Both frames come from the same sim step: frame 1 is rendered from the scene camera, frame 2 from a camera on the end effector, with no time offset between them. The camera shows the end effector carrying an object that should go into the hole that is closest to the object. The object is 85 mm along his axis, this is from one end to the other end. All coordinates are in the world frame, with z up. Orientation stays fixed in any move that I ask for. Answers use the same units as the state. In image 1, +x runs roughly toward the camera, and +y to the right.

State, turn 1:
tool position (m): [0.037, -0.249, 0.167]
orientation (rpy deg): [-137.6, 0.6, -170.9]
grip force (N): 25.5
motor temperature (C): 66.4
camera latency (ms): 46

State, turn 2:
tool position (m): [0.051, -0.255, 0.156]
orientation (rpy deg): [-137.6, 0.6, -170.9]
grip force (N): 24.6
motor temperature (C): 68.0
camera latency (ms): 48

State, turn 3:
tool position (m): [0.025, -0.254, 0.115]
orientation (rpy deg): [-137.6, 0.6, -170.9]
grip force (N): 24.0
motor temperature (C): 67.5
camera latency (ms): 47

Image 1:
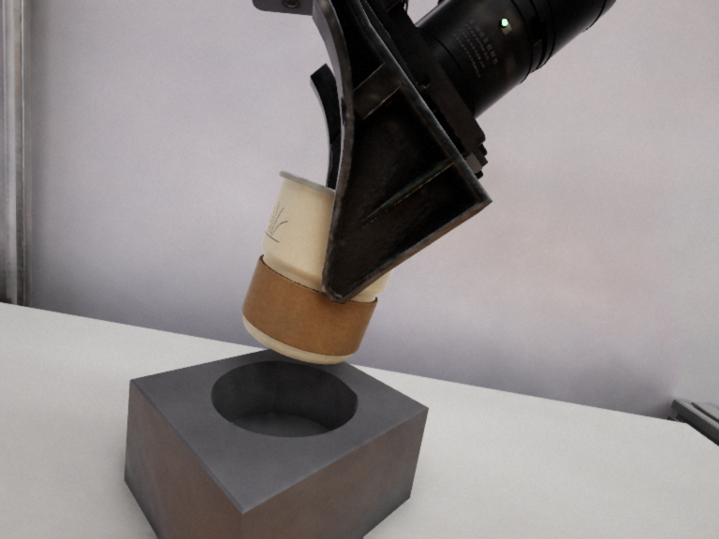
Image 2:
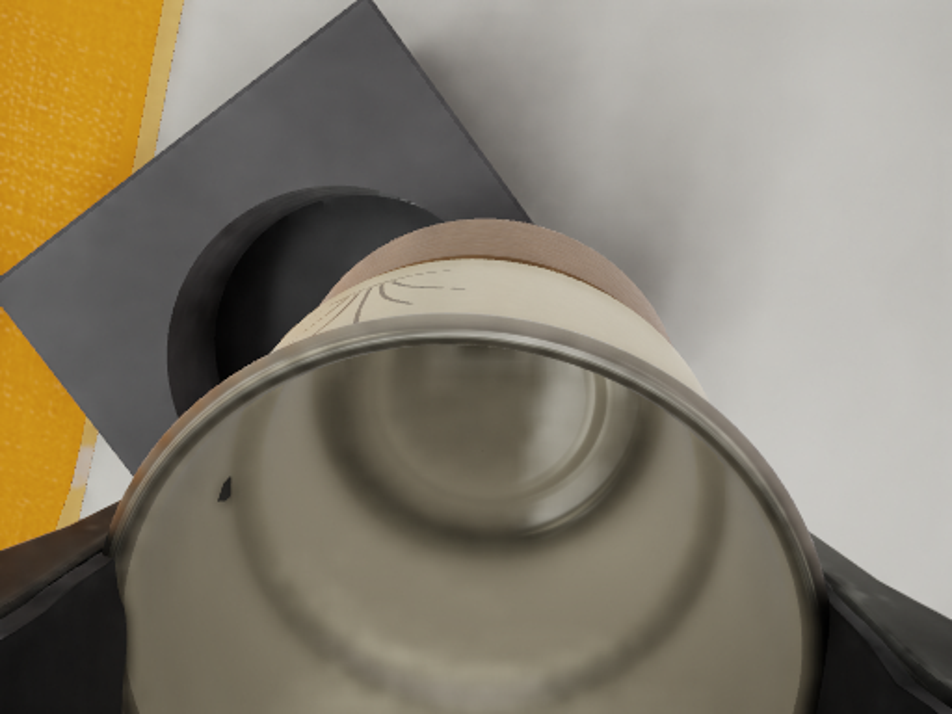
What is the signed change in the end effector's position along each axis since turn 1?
[-0.012, -0.005, -0.052]
